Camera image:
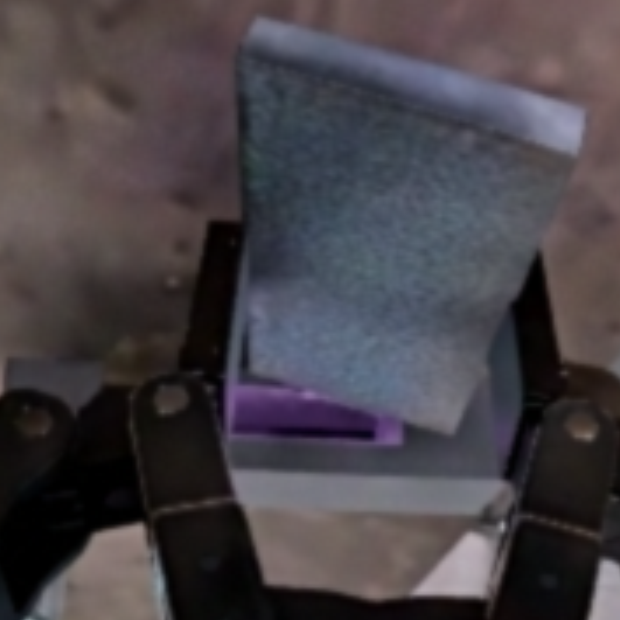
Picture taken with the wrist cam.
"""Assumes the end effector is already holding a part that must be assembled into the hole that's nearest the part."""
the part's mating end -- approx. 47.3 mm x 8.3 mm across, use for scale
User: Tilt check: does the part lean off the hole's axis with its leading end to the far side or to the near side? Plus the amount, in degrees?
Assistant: 4 degrees to the near side

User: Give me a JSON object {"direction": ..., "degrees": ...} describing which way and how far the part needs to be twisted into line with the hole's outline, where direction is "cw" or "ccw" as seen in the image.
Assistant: {"direction": "ccw", "degrees": 15}

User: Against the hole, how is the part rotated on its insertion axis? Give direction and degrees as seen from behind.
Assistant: Clockwise 15°

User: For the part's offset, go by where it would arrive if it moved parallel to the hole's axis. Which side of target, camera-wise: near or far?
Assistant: Far.

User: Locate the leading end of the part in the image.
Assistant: (355, 389)

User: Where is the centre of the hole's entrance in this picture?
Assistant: (278, 413)

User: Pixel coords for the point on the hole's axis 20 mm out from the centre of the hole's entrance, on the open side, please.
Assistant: (278, 387)

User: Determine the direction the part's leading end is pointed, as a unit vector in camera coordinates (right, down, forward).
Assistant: [-0.04, 0.43, 0.90]

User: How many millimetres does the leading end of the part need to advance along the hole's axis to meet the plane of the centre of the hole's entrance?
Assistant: Unclear at this size: roughly 5 to 30 mm. A closer look would settle it.

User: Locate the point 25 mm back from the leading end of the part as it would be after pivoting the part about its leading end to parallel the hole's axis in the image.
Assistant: (363, 352)

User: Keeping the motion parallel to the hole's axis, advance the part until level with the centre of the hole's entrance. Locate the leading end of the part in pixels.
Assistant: (352, 403)

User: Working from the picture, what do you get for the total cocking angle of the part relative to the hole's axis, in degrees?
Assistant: 4
